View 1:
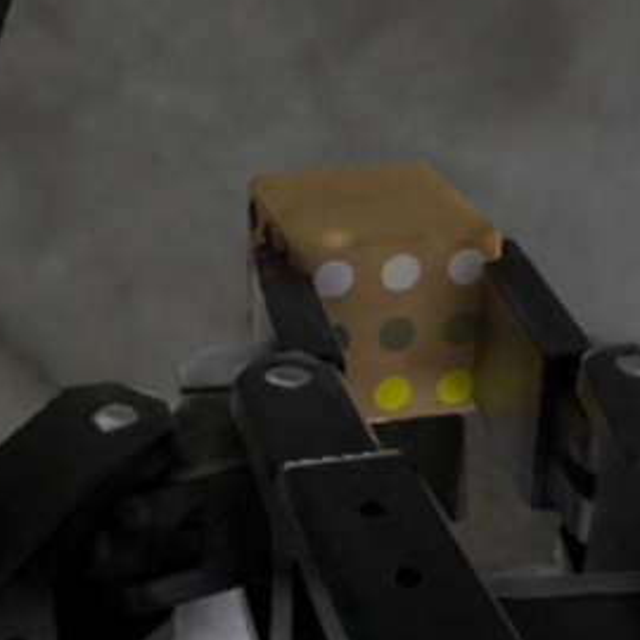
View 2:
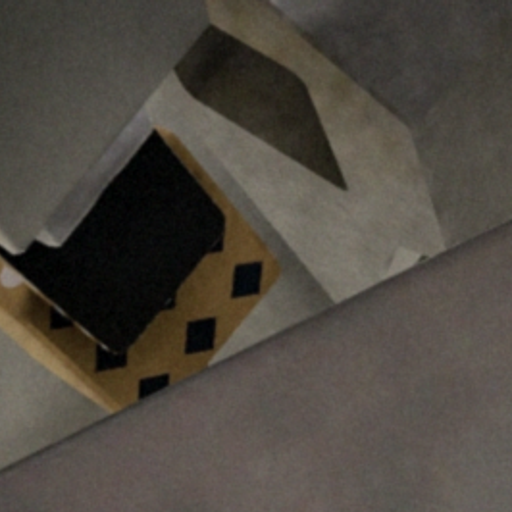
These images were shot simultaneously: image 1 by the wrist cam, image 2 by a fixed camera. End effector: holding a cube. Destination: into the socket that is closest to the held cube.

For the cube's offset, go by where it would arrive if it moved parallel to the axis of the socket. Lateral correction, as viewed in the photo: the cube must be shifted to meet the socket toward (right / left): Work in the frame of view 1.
Right

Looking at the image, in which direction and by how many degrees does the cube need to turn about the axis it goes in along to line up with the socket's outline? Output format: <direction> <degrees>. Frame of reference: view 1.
clockwise 21.6

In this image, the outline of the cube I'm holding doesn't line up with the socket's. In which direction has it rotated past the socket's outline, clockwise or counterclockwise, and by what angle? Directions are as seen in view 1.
Counterclockwise, 21.6°.

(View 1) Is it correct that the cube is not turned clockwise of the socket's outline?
Yes

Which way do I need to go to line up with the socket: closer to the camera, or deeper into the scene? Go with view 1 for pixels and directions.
Deeper into the scene.
